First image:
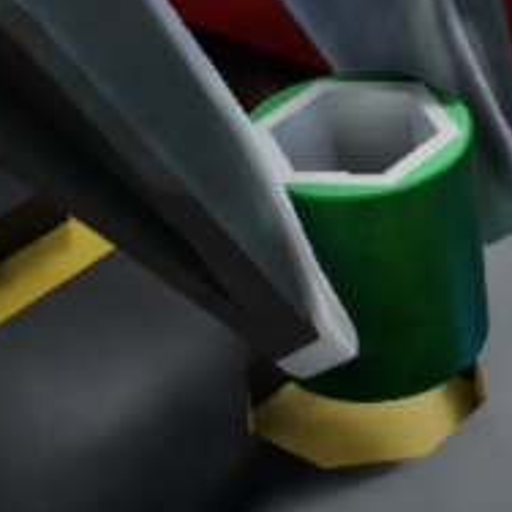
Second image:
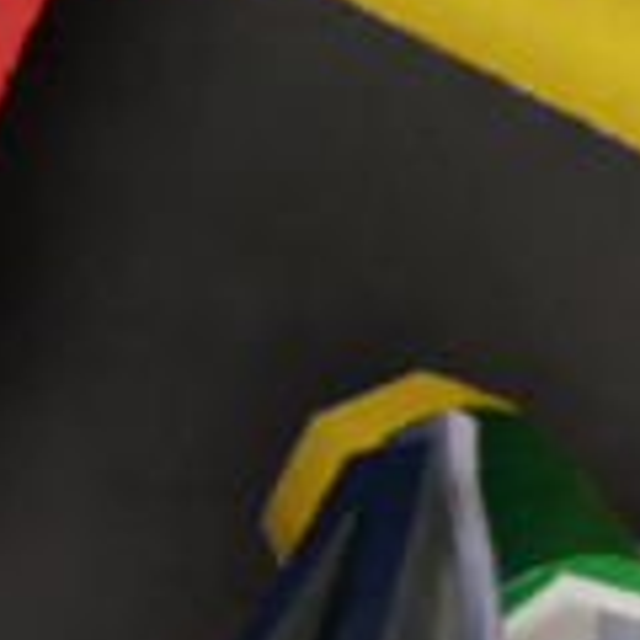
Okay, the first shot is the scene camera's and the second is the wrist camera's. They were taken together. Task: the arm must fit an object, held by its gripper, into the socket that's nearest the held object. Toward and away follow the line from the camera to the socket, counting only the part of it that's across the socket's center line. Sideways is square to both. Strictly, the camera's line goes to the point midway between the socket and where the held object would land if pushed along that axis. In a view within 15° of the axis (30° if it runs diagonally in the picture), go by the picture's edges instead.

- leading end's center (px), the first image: [380, 332]
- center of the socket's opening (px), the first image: [365, 384]
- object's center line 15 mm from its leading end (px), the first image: [364, 210]
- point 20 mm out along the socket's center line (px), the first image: [349, 226]
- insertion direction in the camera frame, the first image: [0.01, 0.81, 0.59]
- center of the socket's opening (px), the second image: [407, 503]
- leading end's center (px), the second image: [450, 520]
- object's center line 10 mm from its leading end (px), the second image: [491, 584]
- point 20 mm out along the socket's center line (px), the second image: [480, 625]
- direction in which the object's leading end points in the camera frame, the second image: [-0.45, -0.36, 0.82]
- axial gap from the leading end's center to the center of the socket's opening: 8.1 mm
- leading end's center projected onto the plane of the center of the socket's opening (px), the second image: [422, 476]
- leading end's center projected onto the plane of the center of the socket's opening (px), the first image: [385, 394]

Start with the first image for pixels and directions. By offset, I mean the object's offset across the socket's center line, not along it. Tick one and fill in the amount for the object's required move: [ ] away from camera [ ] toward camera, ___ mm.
Away from camera, 2.0 mm

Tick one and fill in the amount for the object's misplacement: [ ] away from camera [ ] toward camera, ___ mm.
Toward camera, 2.0 mm

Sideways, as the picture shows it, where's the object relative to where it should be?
Too far right

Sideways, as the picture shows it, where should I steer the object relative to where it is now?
Further left

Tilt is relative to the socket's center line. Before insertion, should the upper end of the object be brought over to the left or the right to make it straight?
right
